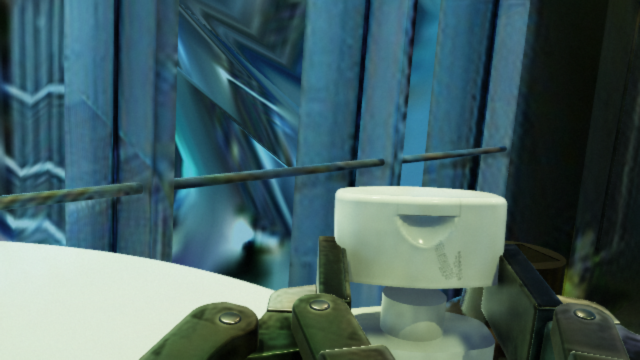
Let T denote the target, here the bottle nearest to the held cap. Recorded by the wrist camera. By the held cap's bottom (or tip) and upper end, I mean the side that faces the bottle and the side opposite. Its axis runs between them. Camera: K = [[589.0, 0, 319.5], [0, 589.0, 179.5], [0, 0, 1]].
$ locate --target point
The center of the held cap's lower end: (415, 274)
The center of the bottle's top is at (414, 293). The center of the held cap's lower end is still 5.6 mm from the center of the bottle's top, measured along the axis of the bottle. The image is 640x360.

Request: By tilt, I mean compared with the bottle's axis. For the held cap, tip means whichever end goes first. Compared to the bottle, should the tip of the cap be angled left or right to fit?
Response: Left.

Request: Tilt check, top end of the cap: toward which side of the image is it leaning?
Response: Left

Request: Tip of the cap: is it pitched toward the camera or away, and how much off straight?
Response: Toward, 4.7°

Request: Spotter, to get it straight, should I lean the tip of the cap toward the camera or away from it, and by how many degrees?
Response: Away from the camera, 4.7°

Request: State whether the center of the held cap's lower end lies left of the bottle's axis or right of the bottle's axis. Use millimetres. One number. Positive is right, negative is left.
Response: 0

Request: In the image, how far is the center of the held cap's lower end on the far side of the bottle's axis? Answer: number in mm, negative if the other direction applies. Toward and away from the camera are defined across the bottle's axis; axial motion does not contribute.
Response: 0

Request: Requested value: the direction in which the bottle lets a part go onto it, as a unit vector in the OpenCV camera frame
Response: [-0.06, 0.98, 0.18]

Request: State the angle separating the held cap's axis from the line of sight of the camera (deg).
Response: 76.2

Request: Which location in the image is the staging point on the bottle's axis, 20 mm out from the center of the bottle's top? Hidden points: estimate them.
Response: (420, 224)

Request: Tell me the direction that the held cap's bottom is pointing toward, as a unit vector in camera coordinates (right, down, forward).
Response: [-0.03, 1.00, 0.09]

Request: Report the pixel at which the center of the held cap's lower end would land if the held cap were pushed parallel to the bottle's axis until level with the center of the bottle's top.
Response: (413, 293)

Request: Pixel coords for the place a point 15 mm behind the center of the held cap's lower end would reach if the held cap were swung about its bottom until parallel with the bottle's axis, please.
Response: (420, 222)
